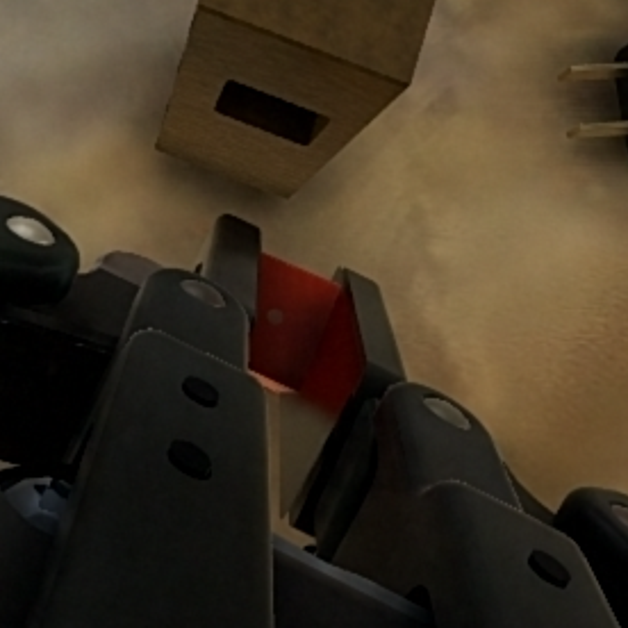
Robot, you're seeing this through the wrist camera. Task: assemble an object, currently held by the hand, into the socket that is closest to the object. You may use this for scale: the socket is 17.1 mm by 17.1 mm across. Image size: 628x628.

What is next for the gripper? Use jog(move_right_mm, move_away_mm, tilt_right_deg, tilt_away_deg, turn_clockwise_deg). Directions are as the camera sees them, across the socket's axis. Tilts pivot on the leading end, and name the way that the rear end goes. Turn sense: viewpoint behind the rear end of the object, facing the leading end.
jog(-11.5, -2.0, 4, 0, 11)
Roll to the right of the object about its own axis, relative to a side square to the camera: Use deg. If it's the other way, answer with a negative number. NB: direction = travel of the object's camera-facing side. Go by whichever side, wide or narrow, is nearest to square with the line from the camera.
-2
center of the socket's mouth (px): [269, 114]
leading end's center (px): [294, 275]
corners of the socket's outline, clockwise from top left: [227, 78], [333, 118], [307, 147], [212, 110]
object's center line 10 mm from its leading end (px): [269, 337]
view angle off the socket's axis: 70 degrees
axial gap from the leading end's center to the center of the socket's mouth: 22.5 mm
